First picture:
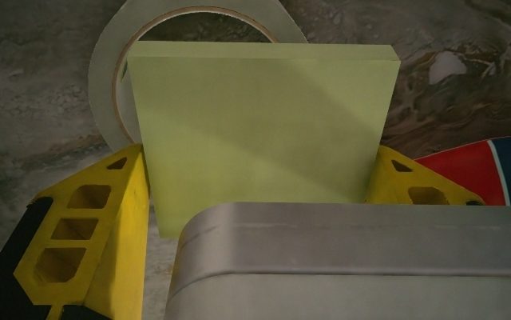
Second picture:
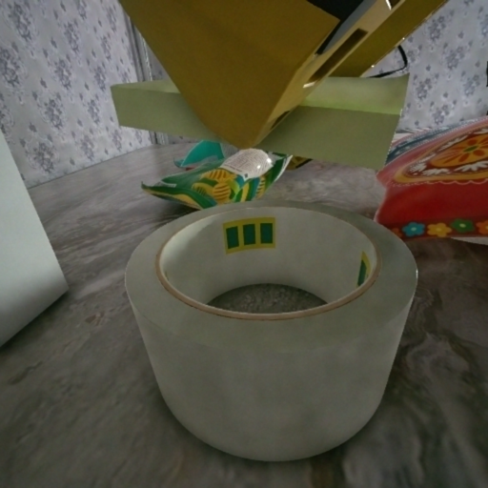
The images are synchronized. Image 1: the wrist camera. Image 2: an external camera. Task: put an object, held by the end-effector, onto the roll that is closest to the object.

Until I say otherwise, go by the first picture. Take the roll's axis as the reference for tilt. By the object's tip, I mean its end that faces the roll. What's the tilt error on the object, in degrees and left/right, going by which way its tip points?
6° right
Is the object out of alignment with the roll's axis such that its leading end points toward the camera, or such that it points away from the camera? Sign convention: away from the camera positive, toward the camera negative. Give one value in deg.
-7
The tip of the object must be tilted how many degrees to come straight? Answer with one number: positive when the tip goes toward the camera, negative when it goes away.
-7°
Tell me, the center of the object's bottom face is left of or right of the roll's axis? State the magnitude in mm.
Right, 19 mm
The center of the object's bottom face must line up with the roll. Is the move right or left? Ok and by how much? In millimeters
Left, 19 mm
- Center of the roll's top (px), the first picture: (207, 101)
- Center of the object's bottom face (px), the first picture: (260, 143)
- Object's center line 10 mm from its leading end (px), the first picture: (260, 161)
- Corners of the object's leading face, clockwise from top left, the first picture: (134, 40), (390, 44), (349, 217), (164, 215)
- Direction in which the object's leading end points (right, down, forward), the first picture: [-0.01, -0.63, 0.77]
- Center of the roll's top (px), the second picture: (264, 242)
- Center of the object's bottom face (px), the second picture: (278, 118)
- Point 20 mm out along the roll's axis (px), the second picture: (262, 190)
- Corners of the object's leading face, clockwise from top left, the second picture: (118, 125), (236, 97), (396, 112), (382, 171)
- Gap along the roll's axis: 41 mm
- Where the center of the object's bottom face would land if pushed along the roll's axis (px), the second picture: (278, 223)
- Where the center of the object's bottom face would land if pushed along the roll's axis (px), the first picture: (249, 97)
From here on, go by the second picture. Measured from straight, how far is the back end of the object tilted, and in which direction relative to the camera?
8°, toward the camera
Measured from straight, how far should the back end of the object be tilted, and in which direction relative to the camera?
8°, away from the camera
